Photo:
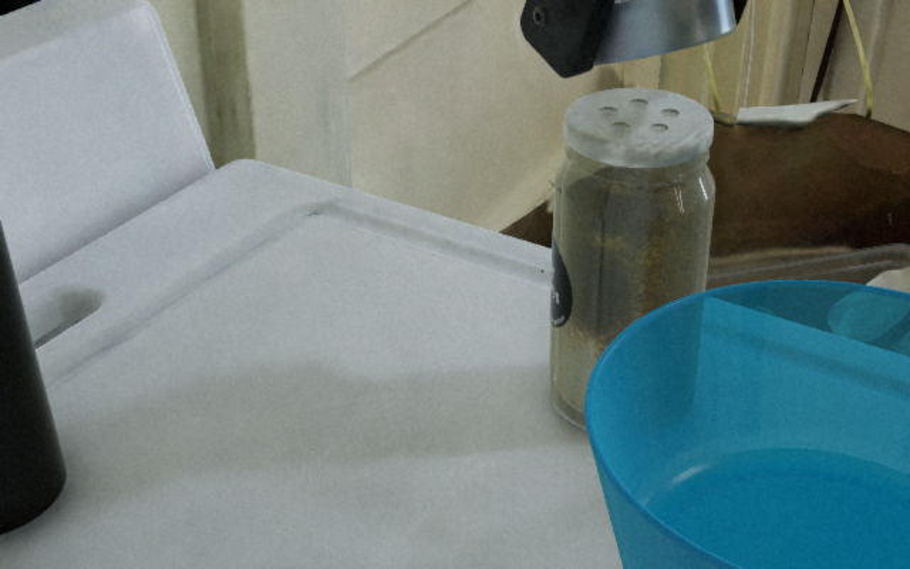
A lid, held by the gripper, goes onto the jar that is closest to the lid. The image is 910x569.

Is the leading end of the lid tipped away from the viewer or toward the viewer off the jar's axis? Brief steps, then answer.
If it were straight, the lid would be seen about 69° from end-on
It's seen about 84° from end-on
Its top leans 84 - 69 = 15° away from the viewer, so its leading end points toward the viewer
=> Toward
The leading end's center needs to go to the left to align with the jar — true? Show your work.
Leading end at [648, 47], jar at [639, 115]
Gap along the axis ≈ 18.0 mm
Pushed straight on, it lands at [643, 113]
Its miss has a component of 4.3 px to the right
Scale that way ≈ 3.89 px/mm
Offset = 4.3 / 3.89 = 1.1 mm
=> Yes
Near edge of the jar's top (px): [636, 148]
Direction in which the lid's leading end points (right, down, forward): [0.21, 0.95, 0.25]
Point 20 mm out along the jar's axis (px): [643, 42]
